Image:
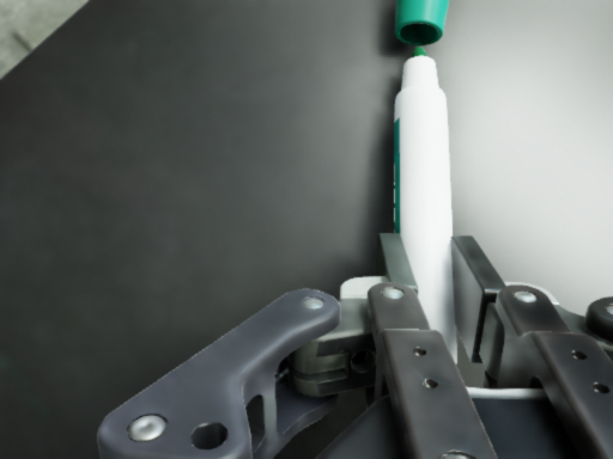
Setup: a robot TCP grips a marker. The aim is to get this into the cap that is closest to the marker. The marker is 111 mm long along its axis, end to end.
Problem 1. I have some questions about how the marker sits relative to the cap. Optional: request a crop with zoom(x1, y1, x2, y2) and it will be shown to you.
zoom(340, 0, 510, 170)
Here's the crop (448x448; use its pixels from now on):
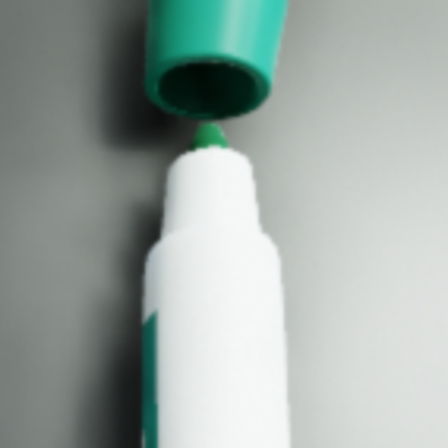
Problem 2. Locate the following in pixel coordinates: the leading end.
[208, 129]
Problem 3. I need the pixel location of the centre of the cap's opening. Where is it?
[206, 90]
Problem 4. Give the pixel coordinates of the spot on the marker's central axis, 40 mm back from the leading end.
[213, 388]
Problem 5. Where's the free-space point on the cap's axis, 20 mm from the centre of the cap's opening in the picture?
[186, 227]
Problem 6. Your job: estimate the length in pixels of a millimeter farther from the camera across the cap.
4.2
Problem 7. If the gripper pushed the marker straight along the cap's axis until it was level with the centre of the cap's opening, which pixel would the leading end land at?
[210, 111]
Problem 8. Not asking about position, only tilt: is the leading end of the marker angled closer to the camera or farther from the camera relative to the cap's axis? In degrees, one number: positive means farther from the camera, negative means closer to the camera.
8.8
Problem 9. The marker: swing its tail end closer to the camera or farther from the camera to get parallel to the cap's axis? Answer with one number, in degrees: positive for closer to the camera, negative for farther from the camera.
-8.8
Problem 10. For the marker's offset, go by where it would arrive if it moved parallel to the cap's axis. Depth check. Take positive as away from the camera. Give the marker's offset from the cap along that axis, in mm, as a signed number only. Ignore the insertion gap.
+5.1
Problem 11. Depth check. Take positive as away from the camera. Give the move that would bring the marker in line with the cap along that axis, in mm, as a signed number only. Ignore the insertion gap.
-5.1
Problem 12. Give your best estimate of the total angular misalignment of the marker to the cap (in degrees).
11.8 degrees
